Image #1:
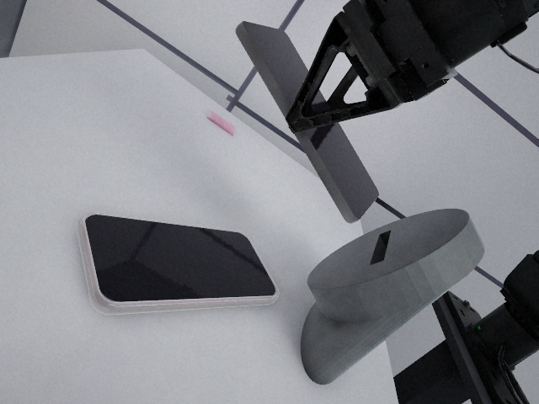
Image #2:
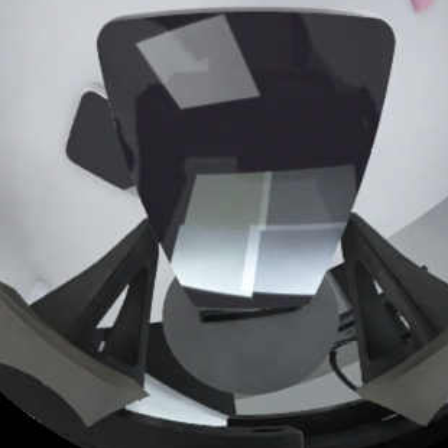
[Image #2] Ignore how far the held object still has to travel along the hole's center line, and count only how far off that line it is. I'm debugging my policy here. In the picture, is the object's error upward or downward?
Downward
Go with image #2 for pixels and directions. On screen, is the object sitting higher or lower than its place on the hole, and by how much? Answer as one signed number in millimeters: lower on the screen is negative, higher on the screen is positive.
-2 mm
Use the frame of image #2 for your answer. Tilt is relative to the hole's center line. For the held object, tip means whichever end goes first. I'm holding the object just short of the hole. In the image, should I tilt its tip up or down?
Up
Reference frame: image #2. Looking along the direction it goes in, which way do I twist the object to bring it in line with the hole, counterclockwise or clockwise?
Twist it 8.3° counterclockwise.
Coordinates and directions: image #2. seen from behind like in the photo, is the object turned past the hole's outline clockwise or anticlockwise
clockwise
